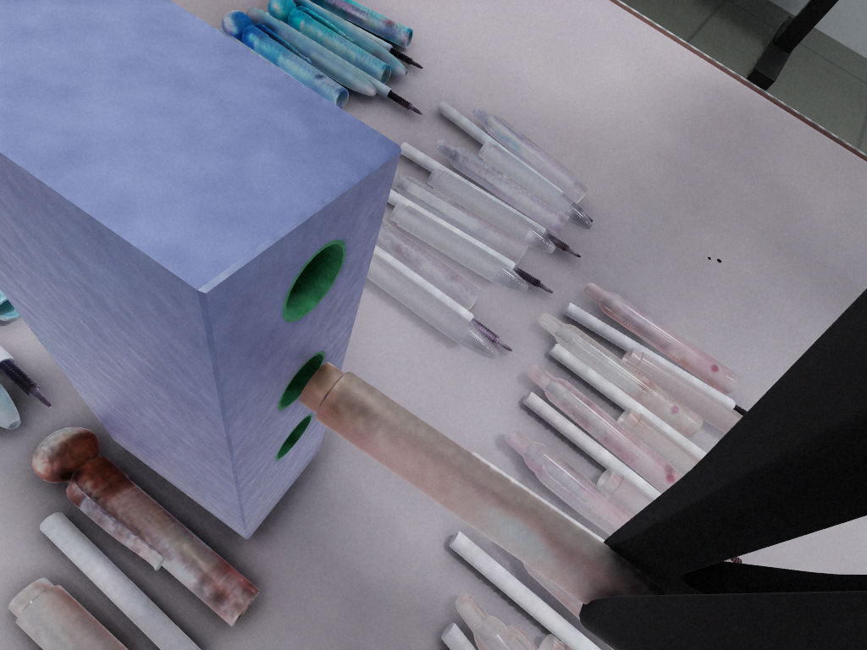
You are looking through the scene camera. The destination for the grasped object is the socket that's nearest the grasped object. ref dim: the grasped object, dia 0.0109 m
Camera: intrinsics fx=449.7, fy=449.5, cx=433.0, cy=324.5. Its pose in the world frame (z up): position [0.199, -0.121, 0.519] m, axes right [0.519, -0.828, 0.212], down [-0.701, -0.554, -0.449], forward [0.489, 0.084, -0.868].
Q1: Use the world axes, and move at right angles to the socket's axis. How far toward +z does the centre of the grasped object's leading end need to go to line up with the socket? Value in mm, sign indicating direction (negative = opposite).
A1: -2.9

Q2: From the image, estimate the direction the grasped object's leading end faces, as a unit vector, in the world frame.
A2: [-0.02, 1.00, 0.02]

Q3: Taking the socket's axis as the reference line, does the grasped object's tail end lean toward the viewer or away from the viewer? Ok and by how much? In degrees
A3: away, 1°

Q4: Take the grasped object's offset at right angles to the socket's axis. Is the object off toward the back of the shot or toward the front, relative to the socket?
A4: Toward the front

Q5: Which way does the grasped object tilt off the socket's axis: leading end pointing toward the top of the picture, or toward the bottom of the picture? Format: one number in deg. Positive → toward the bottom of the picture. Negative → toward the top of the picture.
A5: 1

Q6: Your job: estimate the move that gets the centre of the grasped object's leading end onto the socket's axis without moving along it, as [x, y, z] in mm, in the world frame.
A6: [-0.3, 0.0, -2.9]

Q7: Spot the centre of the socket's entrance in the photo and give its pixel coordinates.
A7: (302, 380)

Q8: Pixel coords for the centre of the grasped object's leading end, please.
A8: (314, 382)

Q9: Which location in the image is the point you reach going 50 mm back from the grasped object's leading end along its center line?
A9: (535, 532)

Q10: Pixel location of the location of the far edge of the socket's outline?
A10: (308, 384)

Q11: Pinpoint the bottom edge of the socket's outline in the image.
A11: (281, 407)

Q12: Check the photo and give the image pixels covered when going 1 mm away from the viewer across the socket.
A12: 1.3

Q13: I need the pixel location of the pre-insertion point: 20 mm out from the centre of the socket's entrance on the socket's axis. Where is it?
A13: (385, 438)

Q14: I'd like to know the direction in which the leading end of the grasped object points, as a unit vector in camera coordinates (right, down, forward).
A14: [-0.83, -0.55, 0.06]

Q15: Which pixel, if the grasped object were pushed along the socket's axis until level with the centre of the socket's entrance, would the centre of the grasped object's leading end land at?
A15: (302, 374)
